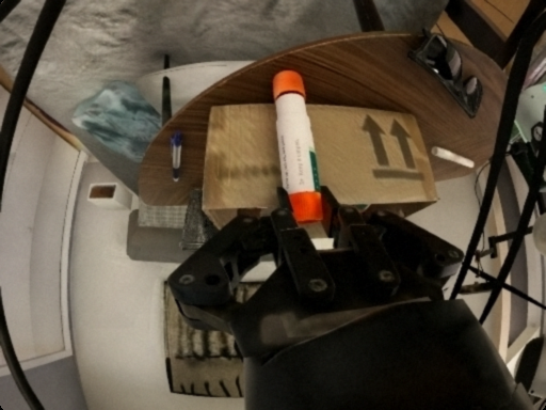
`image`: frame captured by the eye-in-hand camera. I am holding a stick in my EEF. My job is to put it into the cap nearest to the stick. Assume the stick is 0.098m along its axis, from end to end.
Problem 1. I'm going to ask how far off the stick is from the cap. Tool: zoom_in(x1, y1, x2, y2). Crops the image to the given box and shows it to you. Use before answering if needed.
zoom_in(200, 50, 360, 210)
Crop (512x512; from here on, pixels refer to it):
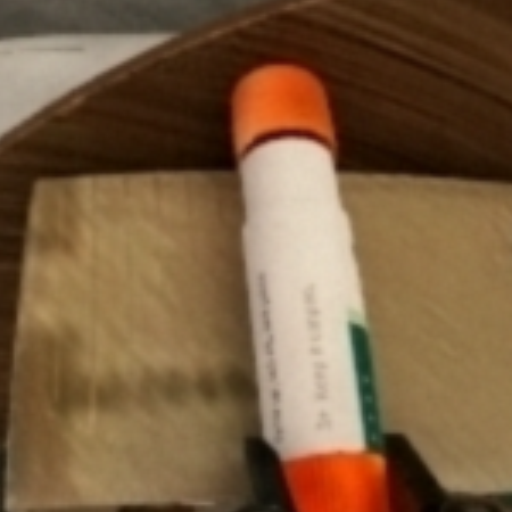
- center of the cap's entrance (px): (286, 160)
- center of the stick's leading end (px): (286, 165)
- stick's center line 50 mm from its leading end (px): (311, 341)
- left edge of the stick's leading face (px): (241, 171)
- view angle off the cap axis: 48.3°
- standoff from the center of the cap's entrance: 2 mm
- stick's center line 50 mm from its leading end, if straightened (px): (307, 332)
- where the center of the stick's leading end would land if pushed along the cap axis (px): (286, 160)

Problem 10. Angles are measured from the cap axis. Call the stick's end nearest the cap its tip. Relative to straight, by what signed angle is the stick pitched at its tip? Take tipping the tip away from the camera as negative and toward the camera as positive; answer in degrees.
+6.1°

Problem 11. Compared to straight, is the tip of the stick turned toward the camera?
Yes
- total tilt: 6.1°
